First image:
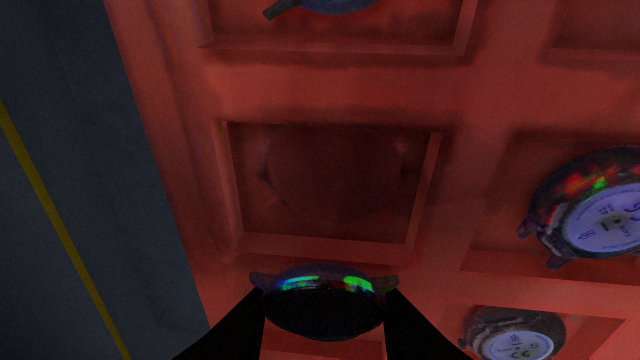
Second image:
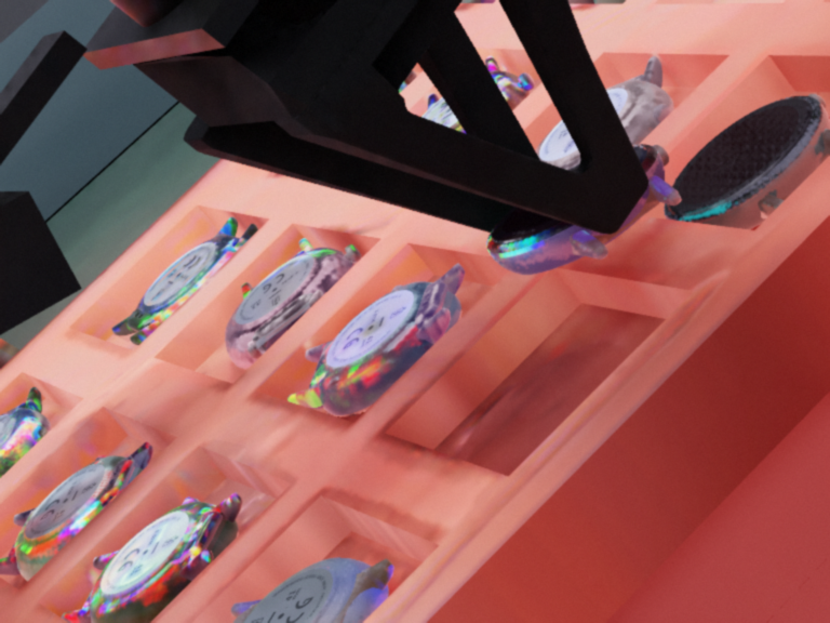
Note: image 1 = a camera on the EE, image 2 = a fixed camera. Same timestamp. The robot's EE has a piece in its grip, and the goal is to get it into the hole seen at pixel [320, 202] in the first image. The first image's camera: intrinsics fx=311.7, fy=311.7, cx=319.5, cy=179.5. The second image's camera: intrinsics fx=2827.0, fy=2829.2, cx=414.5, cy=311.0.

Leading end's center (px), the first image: (324, 286)
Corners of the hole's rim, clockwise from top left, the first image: (207, 118), (443, 131), (409, 267), (234, 251)
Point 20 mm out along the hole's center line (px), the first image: (312, 244)
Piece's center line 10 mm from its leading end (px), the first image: (323, 314)
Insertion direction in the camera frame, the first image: [0.11, -0.55, 0.83]
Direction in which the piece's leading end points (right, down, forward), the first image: [0.05, -0.69, 0.73]
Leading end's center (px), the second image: (592, 234)
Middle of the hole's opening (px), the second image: (533, 365)
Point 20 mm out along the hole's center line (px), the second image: (478, 299)
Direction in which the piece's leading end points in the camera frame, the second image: [0.51, 0.83, 0.23]
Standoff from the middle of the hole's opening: 11 mm
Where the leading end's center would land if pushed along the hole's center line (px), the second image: (621, 270)
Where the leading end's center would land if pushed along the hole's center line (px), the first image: (327, 263)
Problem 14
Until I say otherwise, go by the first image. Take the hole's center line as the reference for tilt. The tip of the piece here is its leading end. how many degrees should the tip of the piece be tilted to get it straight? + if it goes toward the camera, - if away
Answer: -9°
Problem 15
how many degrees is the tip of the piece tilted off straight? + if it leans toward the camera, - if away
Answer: +9°
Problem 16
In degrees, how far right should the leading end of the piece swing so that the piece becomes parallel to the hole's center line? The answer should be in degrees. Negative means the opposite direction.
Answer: 4
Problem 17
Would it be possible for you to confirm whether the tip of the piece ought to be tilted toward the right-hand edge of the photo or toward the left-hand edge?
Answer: It ought to be tilted toward the right-hand edge.
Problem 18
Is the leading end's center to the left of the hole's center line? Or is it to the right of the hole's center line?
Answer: Right
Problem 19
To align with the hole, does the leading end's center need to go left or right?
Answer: Left
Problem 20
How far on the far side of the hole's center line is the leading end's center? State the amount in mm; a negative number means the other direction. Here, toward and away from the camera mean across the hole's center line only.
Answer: 30
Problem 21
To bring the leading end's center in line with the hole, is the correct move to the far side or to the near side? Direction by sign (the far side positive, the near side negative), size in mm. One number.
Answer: -30
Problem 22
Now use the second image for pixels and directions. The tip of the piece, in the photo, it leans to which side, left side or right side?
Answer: left
